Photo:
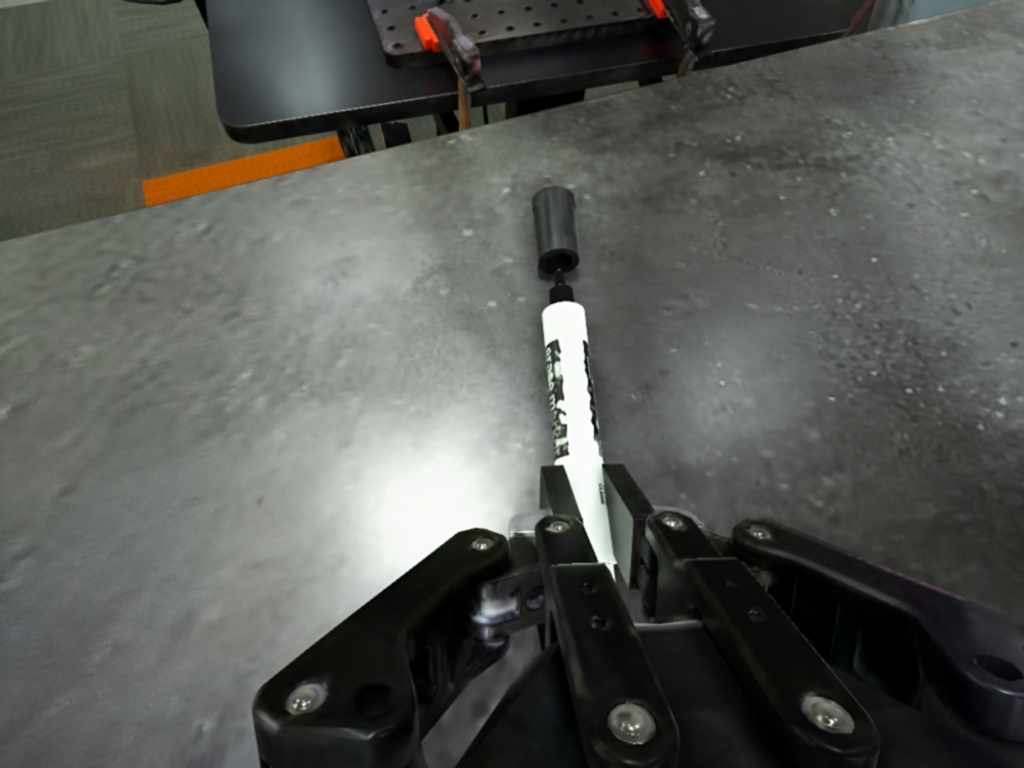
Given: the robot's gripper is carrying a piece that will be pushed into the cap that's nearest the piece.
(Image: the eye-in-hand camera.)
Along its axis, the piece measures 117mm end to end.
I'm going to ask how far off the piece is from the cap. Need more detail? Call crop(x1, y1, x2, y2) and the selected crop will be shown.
crop(500, 230, 620, 350)
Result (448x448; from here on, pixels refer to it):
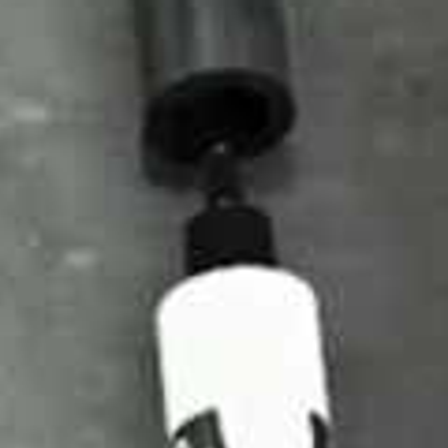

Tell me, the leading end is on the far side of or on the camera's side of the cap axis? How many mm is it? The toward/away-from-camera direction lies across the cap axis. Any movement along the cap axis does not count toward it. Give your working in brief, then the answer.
Leading end at [218, 146], cap at [219, 119]
Gap along the axis ≈ 2.2 mm
Pushed straight in, it lands at [217, 129]
Its miss has a component of 9.6 px away from the camera
Scale that way ≈ 5.95 px/mm
Offset = 9.6 / 5.95 = 1.6 mm
Final answer: far side, 1.6 mm
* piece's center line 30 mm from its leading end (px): [243, 389]
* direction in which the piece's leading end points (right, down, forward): [-0.04, -0.90, 0.43]
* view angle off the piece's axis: 52°
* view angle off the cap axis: 52°
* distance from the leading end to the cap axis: 1.7 mm
